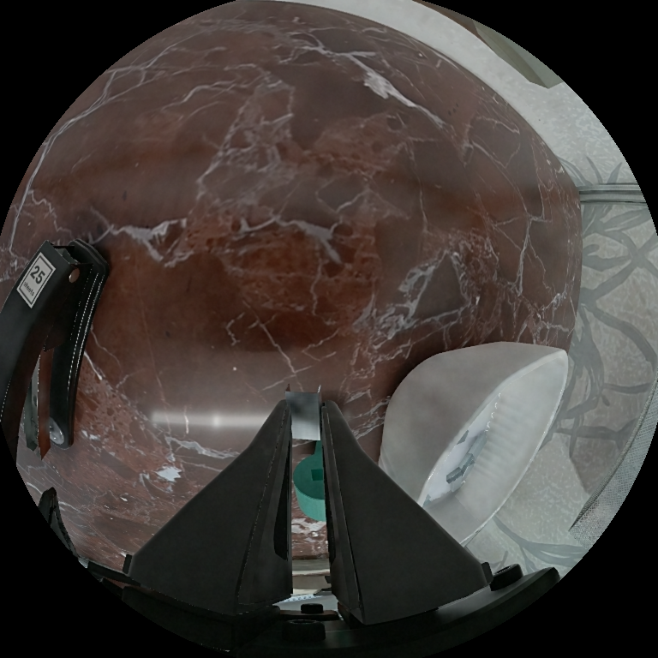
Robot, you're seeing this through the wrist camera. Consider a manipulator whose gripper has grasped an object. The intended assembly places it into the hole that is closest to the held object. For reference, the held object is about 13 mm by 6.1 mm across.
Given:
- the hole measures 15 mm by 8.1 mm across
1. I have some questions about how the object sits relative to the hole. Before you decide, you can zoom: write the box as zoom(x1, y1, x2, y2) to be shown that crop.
zoom(240, 360, 400, 520)
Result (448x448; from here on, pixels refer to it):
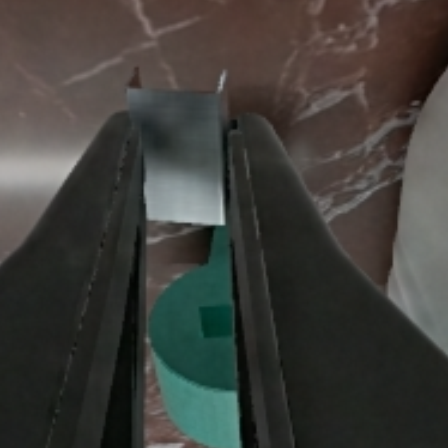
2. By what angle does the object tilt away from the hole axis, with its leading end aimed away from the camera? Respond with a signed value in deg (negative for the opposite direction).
0
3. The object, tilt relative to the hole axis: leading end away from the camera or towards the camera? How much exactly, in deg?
0°
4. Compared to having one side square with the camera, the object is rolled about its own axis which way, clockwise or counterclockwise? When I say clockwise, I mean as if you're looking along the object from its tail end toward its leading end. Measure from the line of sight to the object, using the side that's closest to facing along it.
clockwise
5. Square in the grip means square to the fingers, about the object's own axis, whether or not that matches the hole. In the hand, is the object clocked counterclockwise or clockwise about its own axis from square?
clockwise
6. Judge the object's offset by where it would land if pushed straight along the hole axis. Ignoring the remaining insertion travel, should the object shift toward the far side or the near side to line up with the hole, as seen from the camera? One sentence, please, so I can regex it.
It should shift toward the far side.
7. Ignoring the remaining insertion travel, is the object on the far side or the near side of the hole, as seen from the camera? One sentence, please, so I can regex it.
It is on the near side.
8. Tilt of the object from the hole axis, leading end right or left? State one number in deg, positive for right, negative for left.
-1
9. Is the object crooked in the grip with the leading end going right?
yes
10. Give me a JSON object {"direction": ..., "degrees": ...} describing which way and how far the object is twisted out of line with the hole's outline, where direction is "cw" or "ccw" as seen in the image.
{"direction": "cw", "degrees": 10}
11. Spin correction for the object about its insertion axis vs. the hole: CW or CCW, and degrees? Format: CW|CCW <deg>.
CCW 10
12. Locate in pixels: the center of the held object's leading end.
(187, 209)
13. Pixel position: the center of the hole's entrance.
(239, 319)
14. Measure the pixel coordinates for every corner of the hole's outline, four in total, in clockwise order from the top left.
(199, 306), (277, 301), (281, 332), (199, 337)
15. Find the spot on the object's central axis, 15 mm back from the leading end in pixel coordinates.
(180, 129)
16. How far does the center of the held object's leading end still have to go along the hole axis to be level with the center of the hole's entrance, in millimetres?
34 mm
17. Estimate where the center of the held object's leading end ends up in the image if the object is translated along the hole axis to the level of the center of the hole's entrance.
(203, 343)
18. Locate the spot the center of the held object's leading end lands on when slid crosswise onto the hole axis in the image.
(230, 185)
